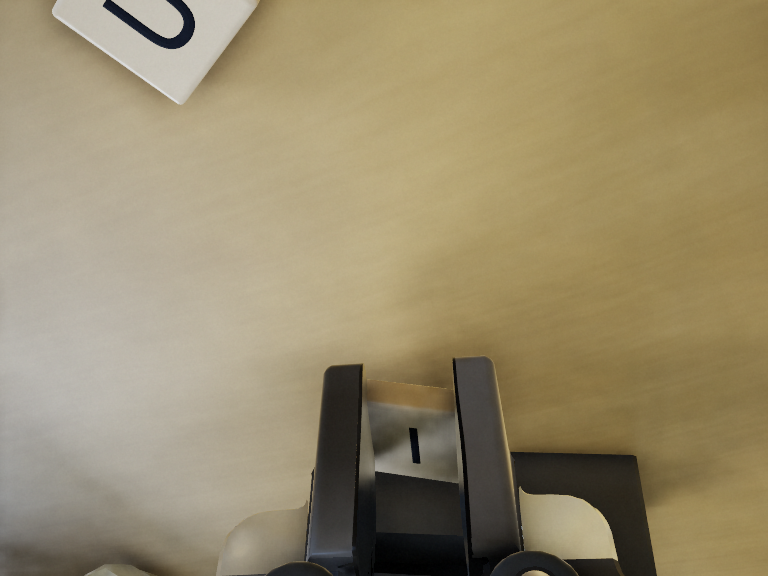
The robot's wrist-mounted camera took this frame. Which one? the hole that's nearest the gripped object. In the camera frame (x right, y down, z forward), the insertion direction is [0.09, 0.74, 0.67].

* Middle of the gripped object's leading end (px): x=421, y=466
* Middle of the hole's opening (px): x=412, y=553
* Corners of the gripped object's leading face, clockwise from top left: x=376, y=446, x=475, y=460, x=470, y=487, x=368, y=471
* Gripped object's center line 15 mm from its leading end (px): x=416, y=411
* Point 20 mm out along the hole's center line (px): x=404, y=493
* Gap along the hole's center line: 13 mm
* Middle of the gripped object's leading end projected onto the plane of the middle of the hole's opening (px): x=425, y=503

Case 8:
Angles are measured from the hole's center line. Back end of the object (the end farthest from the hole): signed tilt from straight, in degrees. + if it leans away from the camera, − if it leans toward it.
2.6°

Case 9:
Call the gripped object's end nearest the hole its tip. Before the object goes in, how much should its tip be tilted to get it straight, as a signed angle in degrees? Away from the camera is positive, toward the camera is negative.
+2.6°

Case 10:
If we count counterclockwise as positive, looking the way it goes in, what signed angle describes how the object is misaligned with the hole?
-8.2°

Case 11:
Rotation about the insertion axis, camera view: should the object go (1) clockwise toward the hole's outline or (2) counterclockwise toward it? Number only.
2

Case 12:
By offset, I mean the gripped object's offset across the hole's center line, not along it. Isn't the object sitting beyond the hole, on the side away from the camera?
Yes

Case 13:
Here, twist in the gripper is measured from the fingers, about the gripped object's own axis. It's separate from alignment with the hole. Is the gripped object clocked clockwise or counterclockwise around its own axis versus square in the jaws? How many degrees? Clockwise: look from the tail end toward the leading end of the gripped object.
Clockwise, 13.8°
